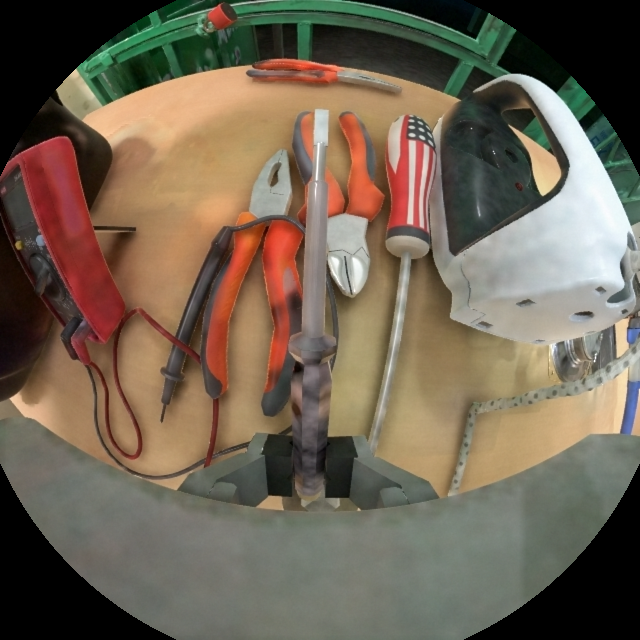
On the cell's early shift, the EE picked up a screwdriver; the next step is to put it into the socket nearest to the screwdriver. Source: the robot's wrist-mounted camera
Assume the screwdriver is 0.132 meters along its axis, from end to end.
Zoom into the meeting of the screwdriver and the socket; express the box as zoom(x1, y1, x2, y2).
zoom(240, 430, 360, 550)
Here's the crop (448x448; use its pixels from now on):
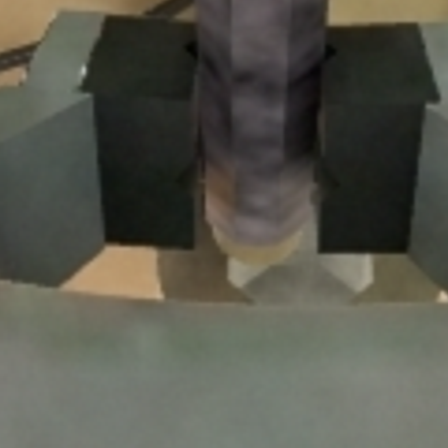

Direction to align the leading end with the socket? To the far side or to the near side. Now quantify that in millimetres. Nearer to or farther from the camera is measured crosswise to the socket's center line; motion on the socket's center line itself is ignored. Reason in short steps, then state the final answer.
Leading end at (257, 233), socket at (300, 258)
Gap along the axis ≈ 1.4 mm
Pushed straight in, it lands at (257, 239)
Its miss has a component of 17.5 px to the far side
Scale that way ≈ 6.81 px/mm
Offset = 17.5 / 6.81 = 2.6 mm
Final answer: Near side, 2.6 mm

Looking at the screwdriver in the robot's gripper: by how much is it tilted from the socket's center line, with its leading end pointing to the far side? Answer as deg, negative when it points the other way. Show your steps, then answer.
Leading end at (257, 233)
30 mm back along its center line: (260, 79)
If it were straight, that would be at (257, 73)
The difference has a component of 5.9 px to the near side
At about 7.59 px/mm, that's 5.9 / 7.59 = 0.8 mm
Its tail end leans asin(0.8 / 30) = 2° that way, so its leading end points to the far side
Final answer: 2

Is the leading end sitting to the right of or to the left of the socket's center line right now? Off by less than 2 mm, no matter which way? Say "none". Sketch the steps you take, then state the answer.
Leading end at (257, 233), socket at (300, 258)
Gap along the axis ≈ 1.4 mm
Pushed straight in, it lands at (257, 239)
Its miss has a component of 43.4 px left
Scale that way ≈ 8.67 px/mm
Offset = 43.4 / 8.67 = 5.0 mm
Final answer: Left

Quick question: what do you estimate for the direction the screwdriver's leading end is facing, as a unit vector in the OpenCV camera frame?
[-0.04, 0.95, 0.32]
